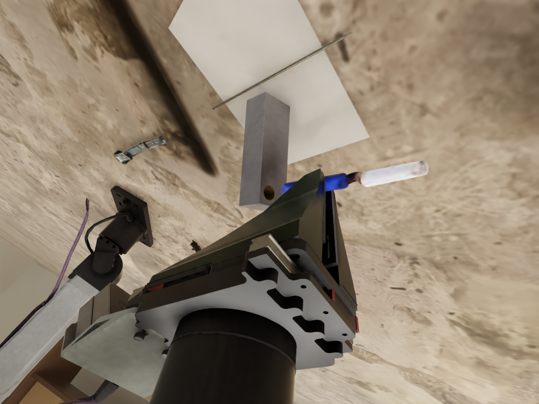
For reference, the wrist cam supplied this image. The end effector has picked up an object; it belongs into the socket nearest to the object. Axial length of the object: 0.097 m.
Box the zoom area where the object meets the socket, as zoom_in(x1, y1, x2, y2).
zoom_in(230, 160, 330, 260)
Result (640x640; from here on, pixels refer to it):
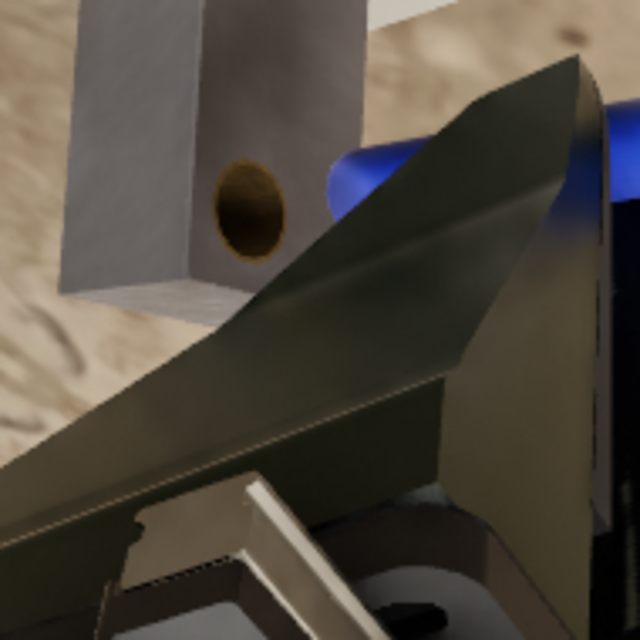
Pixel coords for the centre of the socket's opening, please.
(250,211)
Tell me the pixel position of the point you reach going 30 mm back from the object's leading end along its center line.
(563,156)
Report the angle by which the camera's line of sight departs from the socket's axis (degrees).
47 deg
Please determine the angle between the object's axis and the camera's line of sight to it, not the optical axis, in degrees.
50 deg
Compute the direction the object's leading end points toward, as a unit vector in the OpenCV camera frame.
[-0.72, 0.11, 0.69]
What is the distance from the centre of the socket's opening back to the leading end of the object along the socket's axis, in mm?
12.0 mm
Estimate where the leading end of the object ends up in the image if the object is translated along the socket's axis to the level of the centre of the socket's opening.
(266,207)
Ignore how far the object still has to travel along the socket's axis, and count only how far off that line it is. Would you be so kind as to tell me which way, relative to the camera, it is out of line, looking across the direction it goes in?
Away from the camera
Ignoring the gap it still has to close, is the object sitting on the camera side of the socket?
No
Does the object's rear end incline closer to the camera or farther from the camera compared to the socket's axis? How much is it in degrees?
0 deg
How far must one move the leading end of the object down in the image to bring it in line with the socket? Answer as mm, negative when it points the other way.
+0.2
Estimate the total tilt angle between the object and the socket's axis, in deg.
1 deg
